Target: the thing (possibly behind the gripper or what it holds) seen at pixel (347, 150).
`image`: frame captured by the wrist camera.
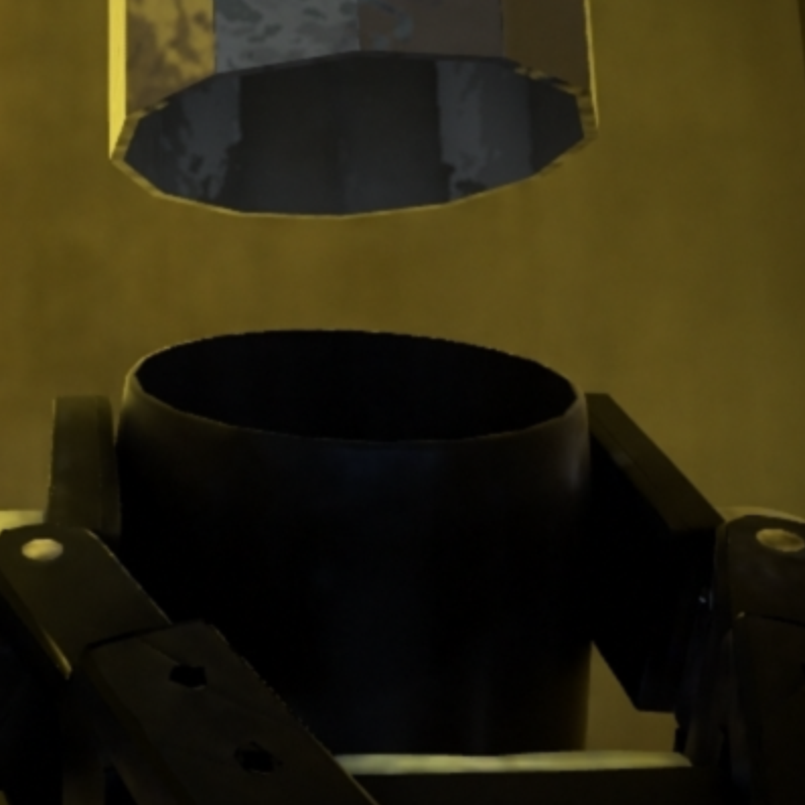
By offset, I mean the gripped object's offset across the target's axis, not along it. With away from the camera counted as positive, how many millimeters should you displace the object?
-16.1 mm
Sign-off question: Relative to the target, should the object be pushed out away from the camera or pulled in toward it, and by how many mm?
In toward the camera, 16.1 mm
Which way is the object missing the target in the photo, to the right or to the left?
It's missing it to the left.
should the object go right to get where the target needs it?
yes
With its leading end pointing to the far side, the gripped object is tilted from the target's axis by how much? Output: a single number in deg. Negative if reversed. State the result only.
-25
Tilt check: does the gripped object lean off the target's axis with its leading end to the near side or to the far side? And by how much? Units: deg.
Near side, 25°
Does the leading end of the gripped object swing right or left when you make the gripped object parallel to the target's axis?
Left
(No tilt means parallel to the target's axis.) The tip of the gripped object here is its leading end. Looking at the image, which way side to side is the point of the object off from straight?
Right
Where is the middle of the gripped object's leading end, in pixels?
[350, 375]
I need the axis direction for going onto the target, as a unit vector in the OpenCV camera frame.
[0.00, -0.98, 0.19]
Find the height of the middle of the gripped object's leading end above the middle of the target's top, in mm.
20.9 mm
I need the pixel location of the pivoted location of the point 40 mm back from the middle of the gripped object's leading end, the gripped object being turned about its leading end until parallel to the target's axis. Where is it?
[363, 739]
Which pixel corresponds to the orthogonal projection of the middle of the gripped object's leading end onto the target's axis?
[355, 346]
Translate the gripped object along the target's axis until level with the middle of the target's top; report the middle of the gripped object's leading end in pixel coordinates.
[343, 198]
